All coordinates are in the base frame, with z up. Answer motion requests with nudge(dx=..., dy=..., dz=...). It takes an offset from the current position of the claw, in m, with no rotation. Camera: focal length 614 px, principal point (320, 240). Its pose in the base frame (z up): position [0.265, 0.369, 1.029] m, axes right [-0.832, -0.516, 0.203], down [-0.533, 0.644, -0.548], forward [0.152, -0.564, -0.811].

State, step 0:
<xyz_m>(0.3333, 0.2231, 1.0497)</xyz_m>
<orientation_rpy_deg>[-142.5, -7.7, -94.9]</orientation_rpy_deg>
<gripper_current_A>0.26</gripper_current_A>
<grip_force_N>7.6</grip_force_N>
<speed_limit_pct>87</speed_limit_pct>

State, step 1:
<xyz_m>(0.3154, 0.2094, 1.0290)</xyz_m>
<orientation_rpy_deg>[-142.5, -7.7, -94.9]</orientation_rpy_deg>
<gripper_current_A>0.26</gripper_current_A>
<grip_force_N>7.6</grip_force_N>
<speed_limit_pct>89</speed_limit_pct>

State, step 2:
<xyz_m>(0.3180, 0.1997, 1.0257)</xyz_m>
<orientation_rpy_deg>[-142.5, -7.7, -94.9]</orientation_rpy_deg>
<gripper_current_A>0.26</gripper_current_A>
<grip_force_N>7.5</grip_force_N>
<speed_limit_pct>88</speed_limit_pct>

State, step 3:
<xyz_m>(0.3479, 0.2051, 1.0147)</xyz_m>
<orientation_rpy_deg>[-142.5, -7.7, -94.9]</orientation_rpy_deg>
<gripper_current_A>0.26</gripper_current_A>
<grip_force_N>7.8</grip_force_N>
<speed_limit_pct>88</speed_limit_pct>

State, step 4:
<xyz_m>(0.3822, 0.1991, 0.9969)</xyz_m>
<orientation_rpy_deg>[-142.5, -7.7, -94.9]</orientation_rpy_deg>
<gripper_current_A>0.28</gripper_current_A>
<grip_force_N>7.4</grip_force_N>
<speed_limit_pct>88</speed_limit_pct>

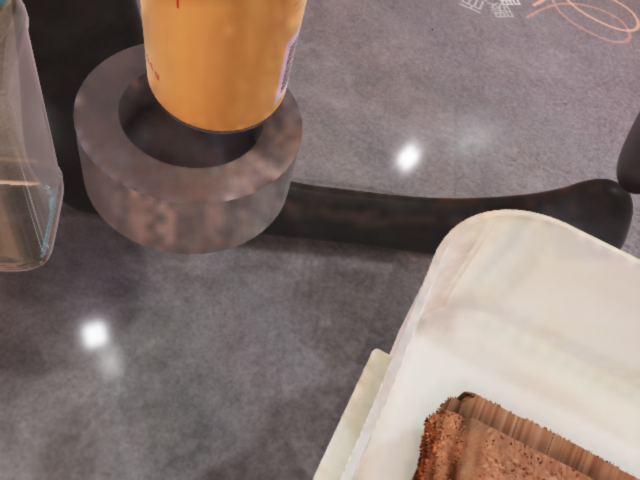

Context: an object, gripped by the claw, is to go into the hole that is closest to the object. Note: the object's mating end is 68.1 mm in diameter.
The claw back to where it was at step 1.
nudge(dx=-0.0668, dy=0.0103, dz=0.0321)
